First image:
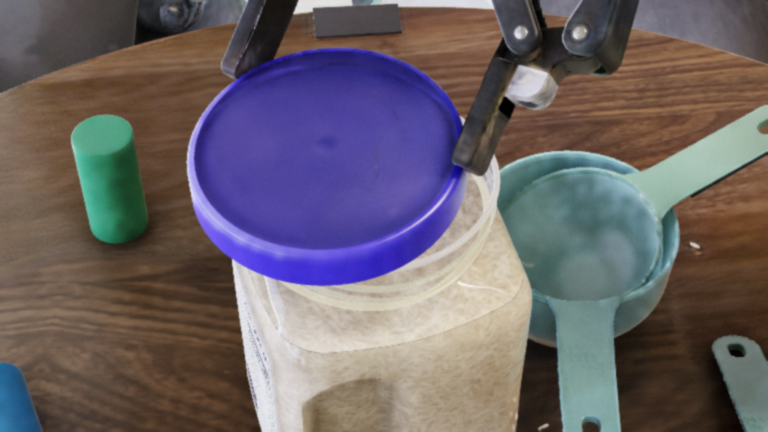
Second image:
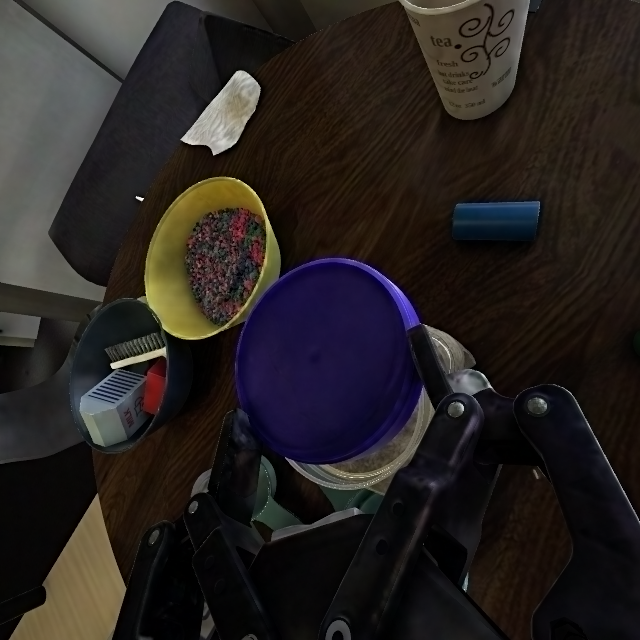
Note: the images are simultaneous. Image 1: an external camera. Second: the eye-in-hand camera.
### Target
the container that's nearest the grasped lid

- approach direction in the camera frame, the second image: [0.46, 0.15, 0.88]
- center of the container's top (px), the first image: (374, 175)
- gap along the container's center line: 10 mm
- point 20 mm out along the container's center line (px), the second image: (316, 397)
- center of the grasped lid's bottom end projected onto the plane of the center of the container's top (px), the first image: (330, 194)
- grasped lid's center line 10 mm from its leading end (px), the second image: (319, 355)
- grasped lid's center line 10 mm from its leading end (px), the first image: (326, 155)

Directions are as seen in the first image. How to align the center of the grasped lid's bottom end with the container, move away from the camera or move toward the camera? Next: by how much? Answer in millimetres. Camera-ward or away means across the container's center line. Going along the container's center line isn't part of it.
away, 9 mm

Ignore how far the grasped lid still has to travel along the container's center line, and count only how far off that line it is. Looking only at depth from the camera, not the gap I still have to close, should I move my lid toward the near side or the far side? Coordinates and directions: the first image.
Toward the far side.
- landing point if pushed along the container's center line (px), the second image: (337, 359)
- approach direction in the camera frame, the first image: [0.00, 0.69, 0.73]
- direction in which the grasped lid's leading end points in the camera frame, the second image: [0.49, 0.24, 0.84]
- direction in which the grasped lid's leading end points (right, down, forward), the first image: [0.06, 0.62, 0.79]

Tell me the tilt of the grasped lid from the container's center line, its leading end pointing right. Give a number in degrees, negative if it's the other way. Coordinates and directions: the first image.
3

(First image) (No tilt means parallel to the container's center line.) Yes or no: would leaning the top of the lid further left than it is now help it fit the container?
no
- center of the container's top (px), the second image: (335, 396)

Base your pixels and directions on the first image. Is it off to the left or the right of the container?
left

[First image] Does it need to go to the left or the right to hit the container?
right
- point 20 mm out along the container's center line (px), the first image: (374, 133)
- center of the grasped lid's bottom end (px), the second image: (329, 358)
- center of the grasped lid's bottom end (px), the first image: (329, 174)

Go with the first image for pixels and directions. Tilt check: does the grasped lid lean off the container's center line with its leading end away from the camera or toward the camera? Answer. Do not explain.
away

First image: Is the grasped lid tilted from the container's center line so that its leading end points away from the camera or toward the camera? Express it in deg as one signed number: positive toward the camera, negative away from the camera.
-5
